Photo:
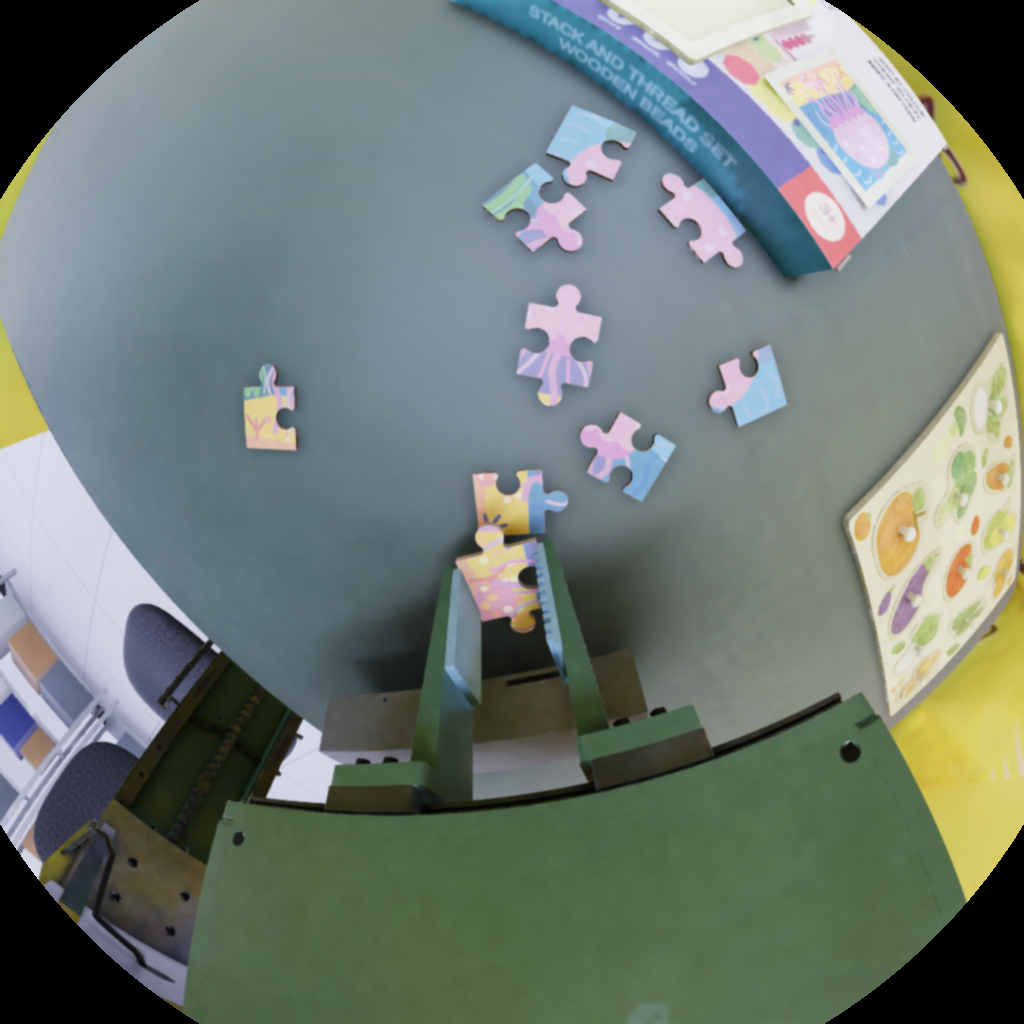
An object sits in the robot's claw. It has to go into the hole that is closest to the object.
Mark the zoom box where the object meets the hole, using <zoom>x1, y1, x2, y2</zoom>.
<zoom>440, 520, 690, 770</zoom>
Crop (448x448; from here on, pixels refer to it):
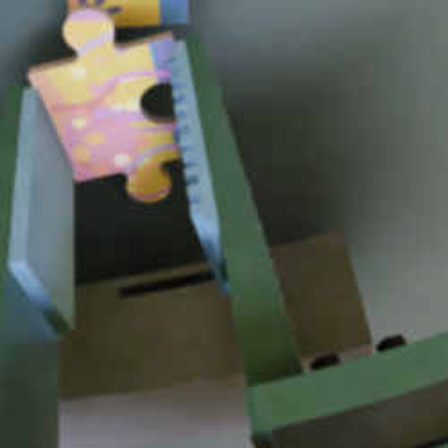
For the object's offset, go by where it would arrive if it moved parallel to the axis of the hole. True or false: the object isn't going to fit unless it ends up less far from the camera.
True
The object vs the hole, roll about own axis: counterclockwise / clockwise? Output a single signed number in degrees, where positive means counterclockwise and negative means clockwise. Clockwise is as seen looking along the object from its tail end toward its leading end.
0
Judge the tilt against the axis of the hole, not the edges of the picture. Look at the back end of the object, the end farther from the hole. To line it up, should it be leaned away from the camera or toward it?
Toward it
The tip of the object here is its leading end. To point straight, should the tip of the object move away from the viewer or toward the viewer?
away
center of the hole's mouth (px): x=178, y=282
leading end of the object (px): x=154, y=198
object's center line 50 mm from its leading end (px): x=83, y=13
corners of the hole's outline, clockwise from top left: x=118, y=288, x=239, y=263, x=241, y=274, x=118, y=298
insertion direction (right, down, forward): [0.26, 0.74, 0.62]
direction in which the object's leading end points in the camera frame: [0.29, 0.86, 0.43]
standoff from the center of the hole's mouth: 23.4 mm
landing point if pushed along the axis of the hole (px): x=177, y=246
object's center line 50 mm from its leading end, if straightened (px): x=87, y=47
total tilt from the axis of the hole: 13 degrees
